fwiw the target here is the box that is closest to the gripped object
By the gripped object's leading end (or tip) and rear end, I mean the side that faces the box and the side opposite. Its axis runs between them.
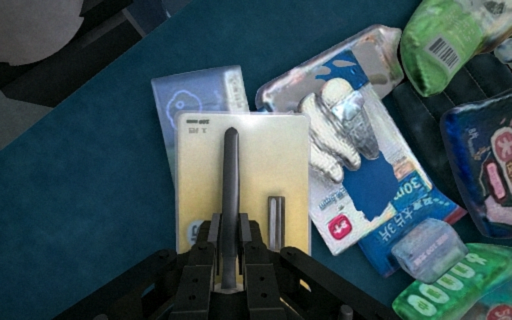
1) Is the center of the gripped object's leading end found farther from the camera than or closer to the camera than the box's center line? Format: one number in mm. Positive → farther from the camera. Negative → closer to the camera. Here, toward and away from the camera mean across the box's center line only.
-1
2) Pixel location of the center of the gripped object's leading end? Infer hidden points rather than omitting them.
(244, 243)
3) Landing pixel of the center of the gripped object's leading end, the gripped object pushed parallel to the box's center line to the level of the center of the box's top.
(241, 225)
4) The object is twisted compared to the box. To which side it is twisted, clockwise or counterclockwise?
Clockwise
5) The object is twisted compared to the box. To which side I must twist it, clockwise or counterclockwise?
Counterclockwise
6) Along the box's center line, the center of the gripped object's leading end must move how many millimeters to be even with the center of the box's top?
Can't tell exactly at this size: about 36 to 61 mm. A closer look would settle it.
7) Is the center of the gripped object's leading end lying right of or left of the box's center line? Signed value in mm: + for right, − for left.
12
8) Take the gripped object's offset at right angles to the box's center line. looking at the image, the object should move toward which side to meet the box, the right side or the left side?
the left side
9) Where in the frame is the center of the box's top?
(227, 228)
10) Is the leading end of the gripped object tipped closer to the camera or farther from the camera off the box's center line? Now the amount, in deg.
4° farther
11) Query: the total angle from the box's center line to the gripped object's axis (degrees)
4
